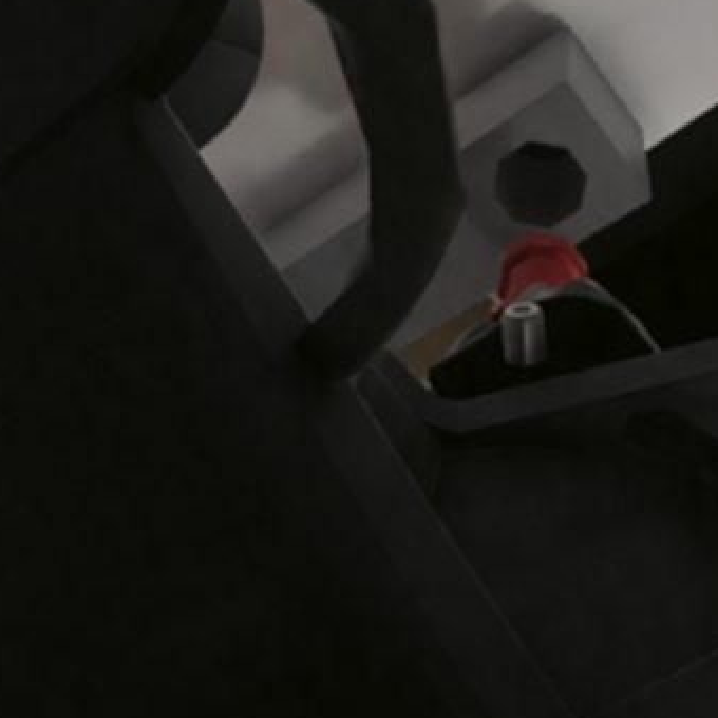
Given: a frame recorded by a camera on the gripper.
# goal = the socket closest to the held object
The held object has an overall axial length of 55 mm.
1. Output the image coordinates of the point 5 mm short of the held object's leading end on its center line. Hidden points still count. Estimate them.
[542, 279]
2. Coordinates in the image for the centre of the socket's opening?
[539, 185]
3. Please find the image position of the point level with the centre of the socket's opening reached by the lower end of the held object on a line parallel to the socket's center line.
[545, 230]
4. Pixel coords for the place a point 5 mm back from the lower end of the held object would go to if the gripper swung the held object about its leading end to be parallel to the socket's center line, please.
[541, 283]
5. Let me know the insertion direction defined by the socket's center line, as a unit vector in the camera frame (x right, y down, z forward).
[0.09, -0.50, 0.86]
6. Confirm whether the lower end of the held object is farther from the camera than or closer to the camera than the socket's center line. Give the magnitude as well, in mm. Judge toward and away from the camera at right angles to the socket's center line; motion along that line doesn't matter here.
Farther, 12 mm
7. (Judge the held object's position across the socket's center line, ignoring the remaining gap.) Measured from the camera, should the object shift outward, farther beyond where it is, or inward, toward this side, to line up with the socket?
Inward
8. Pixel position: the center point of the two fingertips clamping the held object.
[534, 344]
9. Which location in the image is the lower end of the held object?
[542, 272]
